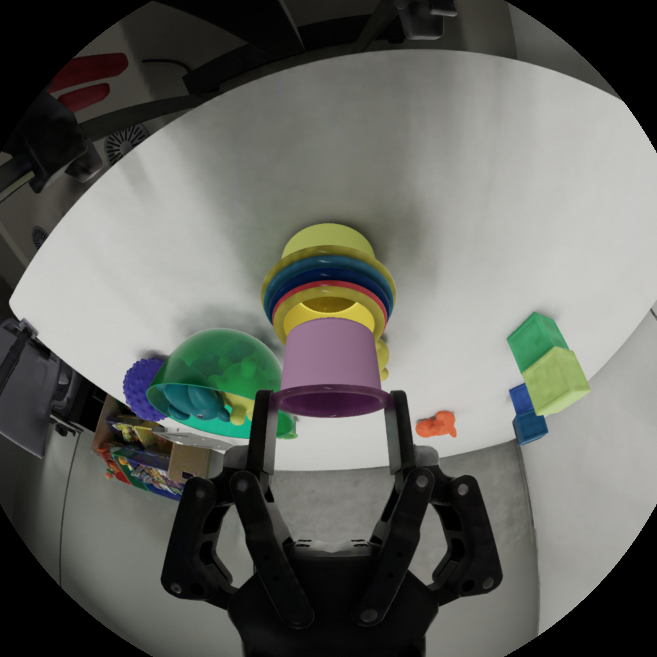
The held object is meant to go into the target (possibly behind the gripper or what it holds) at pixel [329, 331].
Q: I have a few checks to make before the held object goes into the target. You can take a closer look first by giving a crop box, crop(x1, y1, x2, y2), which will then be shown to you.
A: crop(230, 260, 420, 450)
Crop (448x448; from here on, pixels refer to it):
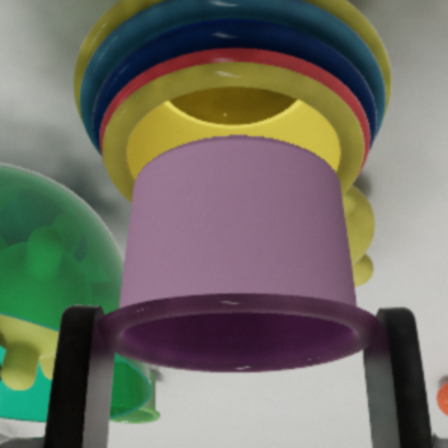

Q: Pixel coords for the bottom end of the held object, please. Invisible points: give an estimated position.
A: [237, 185]

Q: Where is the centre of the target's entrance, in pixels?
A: [233, 168]

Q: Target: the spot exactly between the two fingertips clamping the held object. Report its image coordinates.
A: [237, 308]

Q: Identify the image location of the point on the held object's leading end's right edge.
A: [334, 184]

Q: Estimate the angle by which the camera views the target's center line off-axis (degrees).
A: 52 degrees

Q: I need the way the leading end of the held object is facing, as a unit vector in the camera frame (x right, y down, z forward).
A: [0.00, -0.86, 0.51]

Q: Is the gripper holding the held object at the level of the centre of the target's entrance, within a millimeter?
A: no

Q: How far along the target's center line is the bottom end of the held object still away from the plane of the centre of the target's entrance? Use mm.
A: 9 mm

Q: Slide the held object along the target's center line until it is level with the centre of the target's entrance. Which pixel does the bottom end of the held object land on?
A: [236, 157]

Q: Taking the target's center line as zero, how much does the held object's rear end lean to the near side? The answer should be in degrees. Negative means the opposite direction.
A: -8

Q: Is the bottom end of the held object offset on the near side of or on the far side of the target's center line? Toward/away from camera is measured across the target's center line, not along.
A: near side

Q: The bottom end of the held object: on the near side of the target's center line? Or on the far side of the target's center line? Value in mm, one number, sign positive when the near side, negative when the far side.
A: 4
